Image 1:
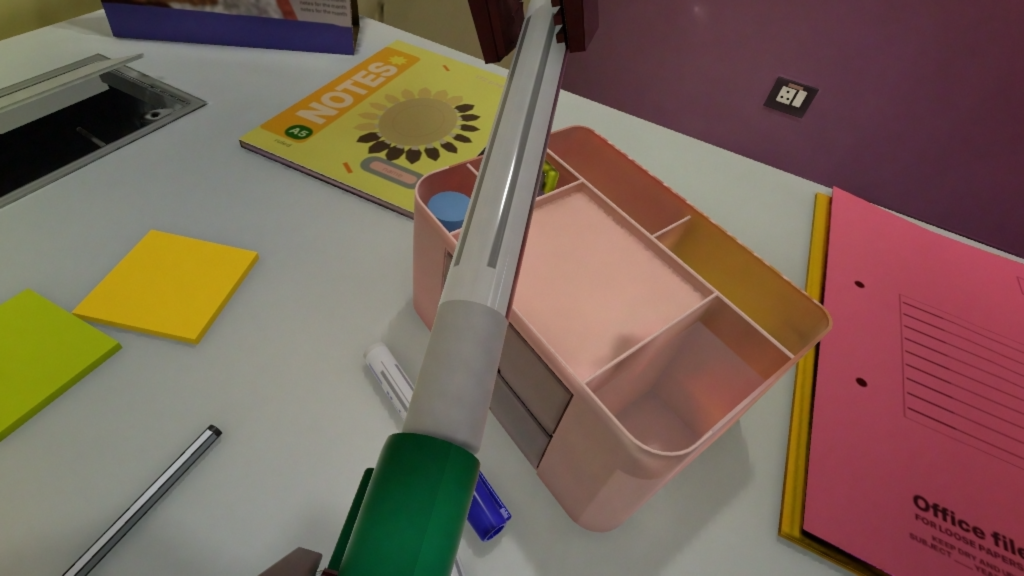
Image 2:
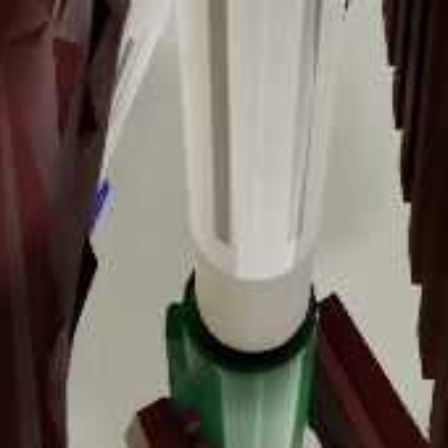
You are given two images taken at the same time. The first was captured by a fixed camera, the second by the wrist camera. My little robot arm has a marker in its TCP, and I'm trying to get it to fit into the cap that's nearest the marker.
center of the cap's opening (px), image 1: x=433, y=453
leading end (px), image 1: x=439, y=446
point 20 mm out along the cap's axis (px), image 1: x=466, y=349
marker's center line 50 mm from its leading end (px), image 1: x=500, y=209
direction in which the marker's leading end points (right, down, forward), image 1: [-0.19, 0.85, -0.48]
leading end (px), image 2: x=252, y=292
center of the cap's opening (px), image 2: x=249, y=303
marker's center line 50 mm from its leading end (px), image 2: x=258, y=97
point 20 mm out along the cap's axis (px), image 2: x=248, y=214
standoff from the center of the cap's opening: 2 mm
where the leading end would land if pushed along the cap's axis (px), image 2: x=252, y=299
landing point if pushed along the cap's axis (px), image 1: x=436, y=455

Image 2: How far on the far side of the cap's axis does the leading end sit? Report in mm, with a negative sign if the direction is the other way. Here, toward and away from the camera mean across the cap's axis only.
1

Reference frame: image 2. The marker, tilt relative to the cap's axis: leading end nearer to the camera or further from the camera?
further

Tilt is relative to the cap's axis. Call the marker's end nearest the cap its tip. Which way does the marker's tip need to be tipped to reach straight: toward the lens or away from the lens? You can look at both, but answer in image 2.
Toward the lens, by 8°.

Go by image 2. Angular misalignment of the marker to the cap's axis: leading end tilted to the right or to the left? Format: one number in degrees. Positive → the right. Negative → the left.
-1

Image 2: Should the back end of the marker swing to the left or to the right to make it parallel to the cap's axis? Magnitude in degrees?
left, 1°

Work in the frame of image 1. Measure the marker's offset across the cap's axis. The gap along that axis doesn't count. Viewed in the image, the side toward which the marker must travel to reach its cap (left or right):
Left

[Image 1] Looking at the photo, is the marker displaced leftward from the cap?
No
